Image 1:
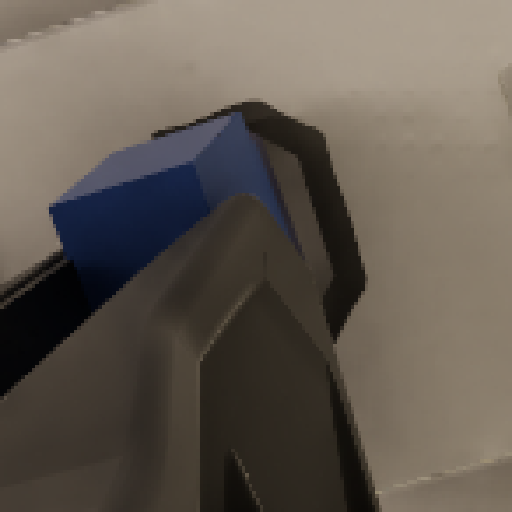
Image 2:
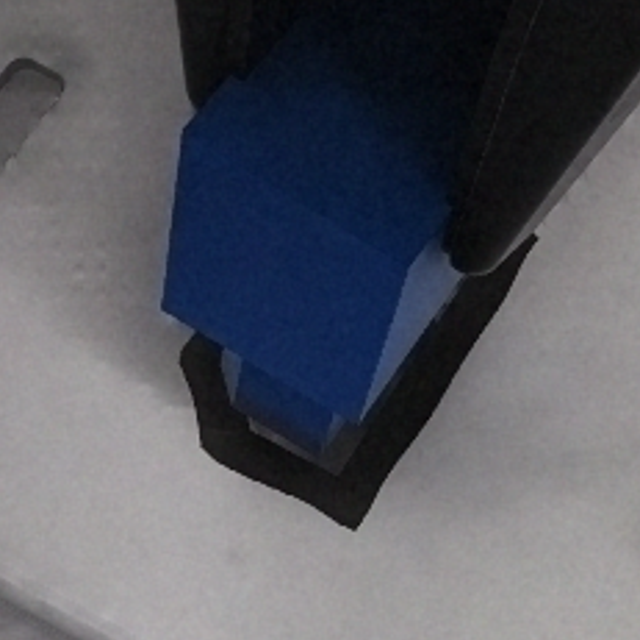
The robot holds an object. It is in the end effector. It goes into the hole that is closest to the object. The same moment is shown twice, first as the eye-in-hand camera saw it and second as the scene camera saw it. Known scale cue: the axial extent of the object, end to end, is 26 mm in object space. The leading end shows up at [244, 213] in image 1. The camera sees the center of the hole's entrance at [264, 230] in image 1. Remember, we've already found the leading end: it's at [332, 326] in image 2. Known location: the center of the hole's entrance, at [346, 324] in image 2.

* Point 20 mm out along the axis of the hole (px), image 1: [233, 249]
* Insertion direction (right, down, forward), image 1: [0.16, 0.13, 0.98]
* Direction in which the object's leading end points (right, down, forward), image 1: [0.24, -0.11, 0.97]
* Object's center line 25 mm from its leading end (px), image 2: [406, 75]
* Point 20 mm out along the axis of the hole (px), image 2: [315, 163]
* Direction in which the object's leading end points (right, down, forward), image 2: [-0.32, 0.44, 0.84]
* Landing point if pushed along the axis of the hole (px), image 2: [339, 355]
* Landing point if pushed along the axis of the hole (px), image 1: [250, 210]
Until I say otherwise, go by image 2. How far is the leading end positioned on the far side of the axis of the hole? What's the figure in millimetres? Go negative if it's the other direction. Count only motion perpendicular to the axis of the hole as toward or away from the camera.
-2.1
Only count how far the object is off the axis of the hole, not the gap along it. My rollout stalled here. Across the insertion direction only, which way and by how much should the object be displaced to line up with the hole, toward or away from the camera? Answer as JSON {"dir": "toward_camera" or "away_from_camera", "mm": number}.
{"dir": "away_from_camera", "mm": 2.1}
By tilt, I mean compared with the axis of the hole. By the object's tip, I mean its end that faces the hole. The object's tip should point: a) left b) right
b
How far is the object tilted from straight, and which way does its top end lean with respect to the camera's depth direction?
2.6 degrees, top end away from the camera
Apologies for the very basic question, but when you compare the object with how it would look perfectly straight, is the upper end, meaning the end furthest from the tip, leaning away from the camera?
Yes
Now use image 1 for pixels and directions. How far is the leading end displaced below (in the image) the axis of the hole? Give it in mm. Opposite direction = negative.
-1.8
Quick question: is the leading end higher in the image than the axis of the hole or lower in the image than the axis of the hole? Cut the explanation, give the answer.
Higher
